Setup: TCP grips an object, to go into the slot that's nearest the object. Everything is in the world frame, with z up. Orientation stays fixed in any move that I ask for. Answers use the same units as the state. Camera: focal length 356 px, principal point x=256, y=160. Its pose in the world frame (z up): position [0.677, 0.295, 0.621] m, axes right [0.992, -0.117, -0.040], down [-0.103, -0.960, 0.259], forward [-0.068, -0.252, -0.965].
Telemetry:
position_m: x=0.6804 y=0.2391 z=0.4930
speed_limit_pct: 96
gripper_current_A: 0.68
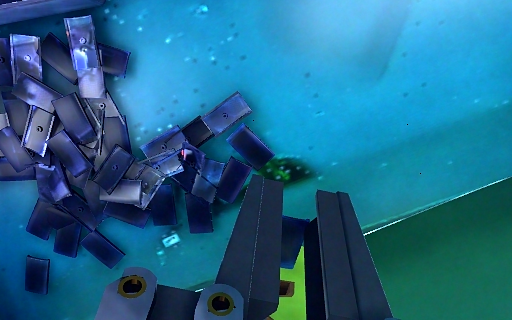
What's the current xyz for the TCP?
x=0.6804 y=0.2391 z=0.4930
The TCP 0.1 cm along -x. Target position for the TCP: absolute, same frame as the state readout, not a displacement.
x=0.6794 y=0.2391 z=0.4930
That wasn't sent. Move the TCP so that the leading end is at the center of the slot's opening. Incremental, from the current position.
x=-0.0044 y=-0.0116 z=-0.0019
